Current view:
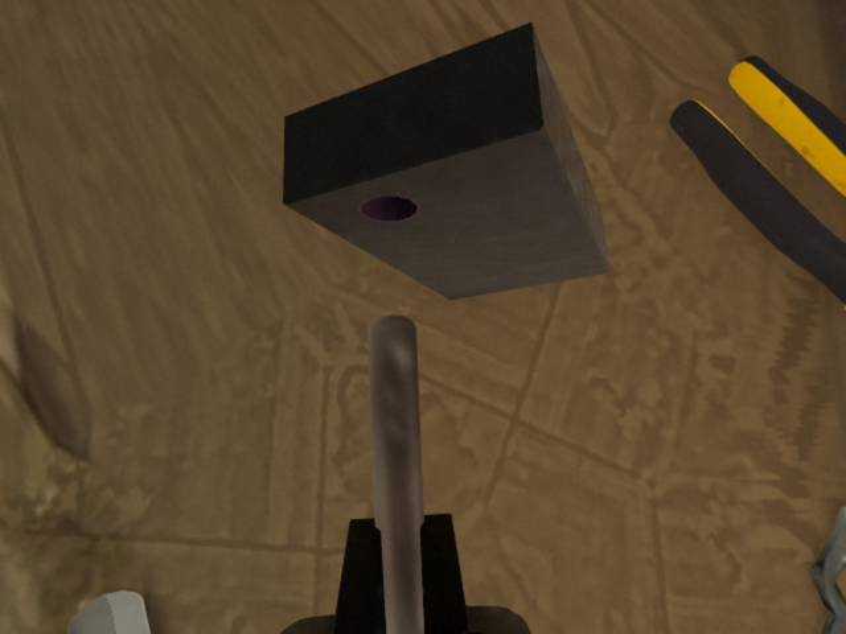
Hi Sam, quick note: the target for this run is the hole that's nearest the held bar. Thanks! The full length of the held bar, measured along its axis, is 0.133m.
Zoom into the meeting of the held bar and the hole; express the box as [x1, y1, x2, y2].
[190, 130, 610, 550]
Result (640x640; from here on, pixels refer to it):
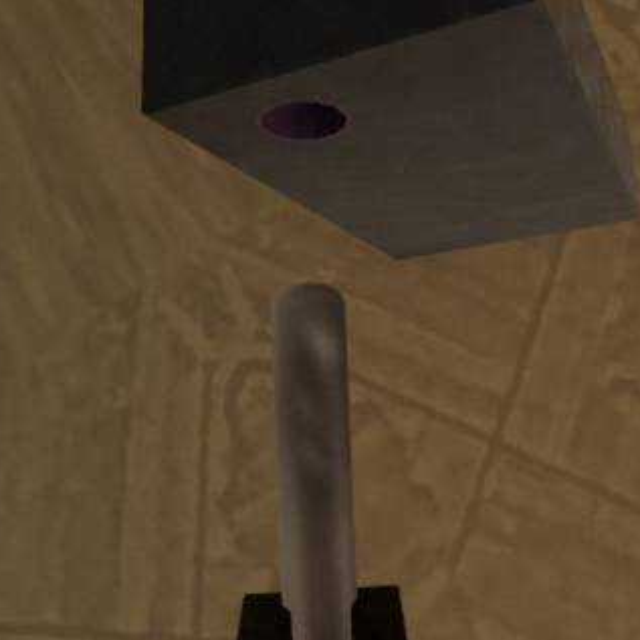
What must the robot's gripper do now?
Swing the held bar's rear end 12° to the near side, pivoting on its leading end. Move the held bar 2.4 mm to the near side. Then guide it straight in.
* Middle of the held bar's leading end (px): [306, 281]
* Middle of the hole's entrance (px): [304, 121]
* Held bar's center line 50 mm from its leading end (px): [322, 593]
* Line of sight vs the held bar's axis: 88°
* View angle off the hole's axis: 64°
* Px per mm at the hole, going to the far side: 2.6
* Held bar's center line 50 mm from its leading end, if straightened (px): [317, 611]
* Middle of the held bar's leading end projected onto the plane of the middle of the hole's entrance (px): [301, 128]
